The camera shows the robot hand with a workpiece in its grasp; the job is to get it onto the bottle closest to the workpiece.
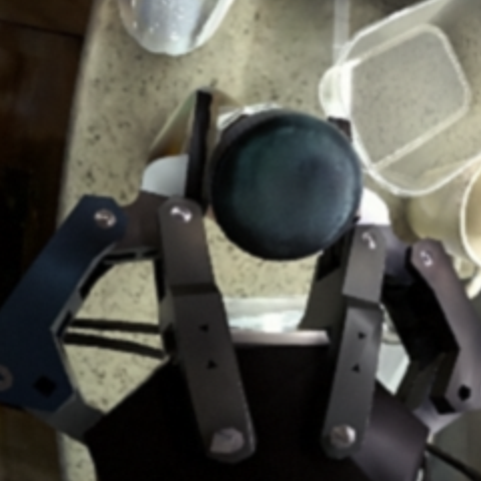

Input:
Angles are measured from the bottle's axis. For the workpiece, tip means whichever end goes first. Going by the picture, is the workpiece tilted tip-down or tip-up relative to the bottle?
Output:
tip-up
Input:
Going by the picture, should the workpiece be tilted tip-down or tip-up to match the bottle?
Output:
tip-down
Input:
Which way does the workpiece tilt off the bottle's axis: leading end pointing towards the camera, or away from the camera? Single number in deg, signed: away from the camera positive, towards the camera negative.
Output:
1
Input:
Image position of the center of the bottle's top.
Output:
[266, 159]
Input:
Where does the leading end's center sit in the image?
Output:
[278, 177]
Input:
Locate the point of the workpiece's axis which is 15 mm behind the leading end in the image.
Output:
[292, 193]
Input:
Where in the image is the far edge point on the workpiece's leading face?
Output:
[345, 184]
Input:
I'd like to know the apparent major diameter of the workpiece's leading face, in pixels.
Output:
142 px
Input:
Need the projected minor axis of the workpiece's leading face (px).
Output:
132 px
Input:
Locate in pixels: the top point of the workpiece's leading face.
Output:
[290, 107]
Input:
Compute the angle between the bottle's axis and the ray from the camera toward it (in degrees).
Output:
15°
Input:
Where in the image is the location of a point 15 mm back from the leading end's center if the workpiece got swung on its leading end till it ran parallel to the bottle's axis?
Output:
[295, 180]
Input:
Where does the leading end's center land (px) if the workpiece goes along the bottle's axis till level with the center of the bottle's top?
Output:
[268, 175]
